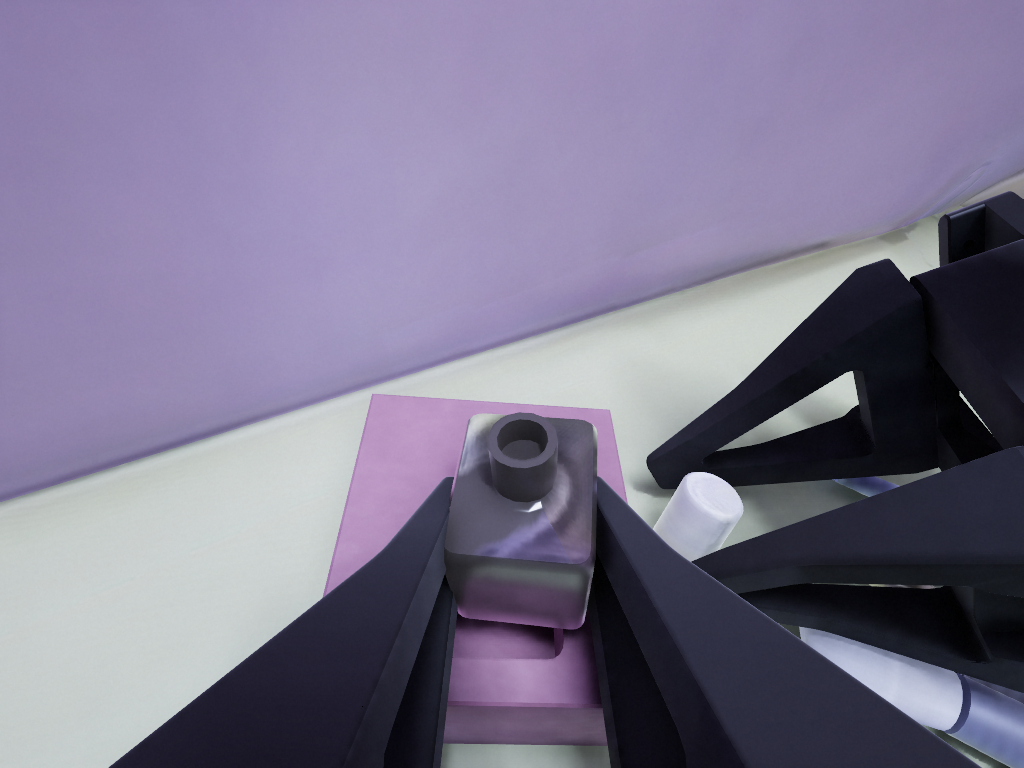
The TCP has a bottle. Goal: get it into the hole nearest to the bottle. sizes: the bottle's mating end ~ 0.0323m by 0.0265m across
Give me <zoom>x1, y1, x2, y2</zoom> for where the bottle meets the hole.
<zoom>270, 308, 730, 768</zoom>
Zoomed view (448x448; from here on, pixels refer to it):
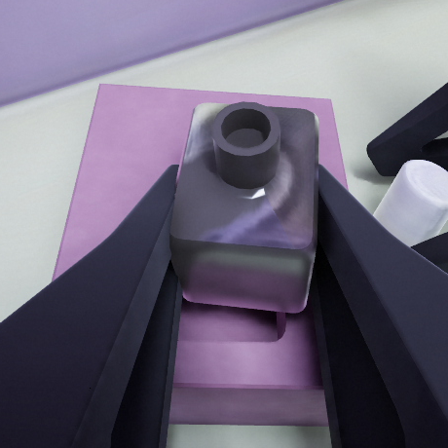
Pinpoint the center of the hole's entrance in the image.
(214, 255)
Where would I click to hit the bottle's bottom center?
(250, 238)
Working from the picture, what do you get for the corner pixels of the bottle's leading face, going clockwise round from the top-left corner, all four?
(204, 172), (309, 182), (306, 318), (180, 303)
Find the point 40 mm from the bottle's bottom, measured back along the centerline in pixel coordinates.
(253, 132)
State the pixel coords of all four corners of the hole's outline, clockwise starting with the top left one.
(153, 183), (276, 190), (288, 343), (135, 339)
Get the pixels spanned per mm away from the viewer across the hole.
4.2
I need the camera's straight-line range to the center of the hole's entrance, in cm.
12.6 cm
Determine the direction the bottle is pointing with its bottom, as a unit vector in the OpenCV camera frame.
[0.00, 0.68, 0.73]
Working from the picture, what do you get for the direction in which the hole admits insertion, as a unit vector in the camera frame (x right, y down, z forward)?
[-0.11, 0.71, 0.69]
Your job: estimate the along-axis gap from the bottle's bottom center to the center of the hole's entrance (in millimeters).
3 mm
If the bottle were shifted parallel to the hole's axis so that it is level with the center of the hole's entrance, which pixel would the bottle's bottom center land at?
(248, 244)
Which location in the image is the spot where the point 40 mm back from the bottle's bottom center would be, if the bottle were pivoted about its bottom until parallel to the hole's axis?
(279, 124)
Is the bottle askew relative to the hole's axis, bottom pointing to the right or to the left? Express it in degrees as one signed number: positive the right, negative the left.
6
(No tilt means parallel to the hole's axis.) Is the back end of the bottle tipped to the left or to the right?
left
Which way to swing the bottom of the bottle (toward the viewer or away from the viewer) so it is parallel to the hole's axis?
Toward
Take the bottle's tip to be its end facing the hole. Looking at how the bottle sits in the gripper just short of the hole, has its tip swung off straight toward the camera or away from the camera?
Its tip has swung 4° away from the camera.
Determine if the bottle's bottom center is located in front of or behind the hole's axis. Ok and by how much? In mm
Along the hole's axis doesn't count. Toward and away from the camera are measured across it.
Behind, 5 mm
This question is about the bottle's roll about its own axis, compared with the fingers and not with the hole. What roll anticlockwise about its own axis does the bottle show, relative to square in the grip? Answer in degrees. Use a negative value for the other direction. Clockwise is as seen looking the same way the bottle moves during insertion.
-7
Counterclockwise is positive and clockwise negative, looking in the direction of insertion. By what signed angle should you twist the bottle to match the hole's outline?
+7°
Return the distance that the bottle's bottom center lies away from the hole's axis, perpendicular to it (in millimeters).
8 mm
